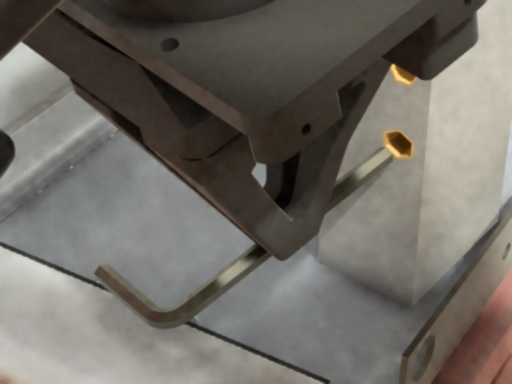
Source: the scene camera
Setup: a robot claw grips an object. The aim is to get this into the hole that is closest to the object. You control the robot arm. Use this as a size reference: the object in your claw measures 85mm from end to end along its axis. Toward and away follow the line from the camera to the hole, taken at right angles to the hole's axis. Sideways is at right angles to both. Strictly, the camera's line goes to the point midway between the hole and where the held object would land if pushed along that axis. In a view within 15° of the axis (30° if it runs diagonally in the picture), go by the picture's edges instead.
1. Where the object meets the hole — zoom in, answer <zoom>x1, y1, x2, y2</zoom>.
<zoom>310, 90, 460, 240</zoom>
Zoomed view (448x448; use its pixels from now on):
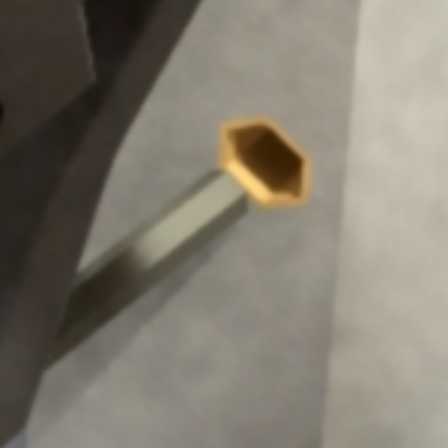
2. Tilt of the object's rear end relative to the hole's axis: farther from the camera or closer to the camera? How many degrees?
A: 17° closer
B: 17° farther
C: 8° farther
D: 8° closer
B
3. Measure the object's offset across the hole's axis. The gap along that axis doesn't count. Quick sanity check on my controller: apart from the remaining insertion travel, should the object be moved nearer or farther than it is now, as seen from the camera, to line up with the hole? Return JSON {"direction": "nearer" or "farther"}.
{"direction": "nearer"}
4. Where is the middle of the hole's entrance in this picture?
[264, 163]
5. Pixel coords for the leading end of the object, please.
[229, 191]
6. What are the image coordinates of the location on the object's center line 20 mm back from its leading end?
[77, 306]
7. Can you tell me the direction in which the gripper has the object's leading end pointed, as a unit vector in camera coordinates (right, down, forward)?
[0.75, -0.55, 0.38]
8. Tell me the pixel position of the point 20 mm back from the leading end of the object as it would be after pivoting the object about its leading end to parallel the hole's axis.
[111, 292]
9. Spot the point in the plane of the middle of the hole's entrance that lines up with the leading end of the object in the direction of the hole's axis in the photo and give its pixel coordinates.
[234, 187]
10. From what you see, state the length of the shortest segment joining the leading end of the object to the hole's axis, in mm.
5.1 mm
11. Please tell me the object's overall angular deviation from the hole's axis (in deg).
17°
